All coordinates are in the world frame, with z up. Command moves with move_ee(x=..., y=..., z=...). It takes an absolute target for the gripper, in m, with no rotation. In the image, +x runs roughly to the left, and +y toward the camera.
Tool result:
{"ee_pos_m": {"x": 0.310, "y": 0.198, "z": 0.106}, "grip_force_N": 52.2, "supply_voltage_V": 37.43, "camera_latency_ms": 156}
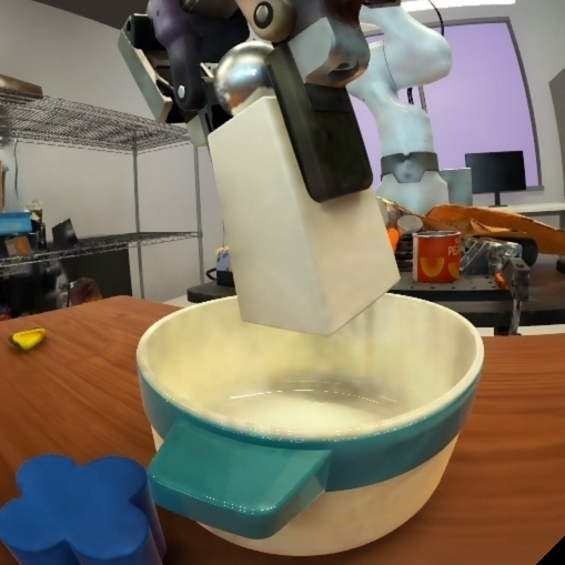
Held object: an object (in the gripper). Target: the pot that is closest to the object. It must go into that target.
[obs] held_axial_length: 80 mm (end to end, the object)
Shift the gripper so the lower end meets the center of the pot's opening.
move_ee(x=0.310, y=0.176, z=0.090)
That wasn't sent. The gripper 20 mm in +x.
move_ee(x=0.330, y=0.198, z=0.106)
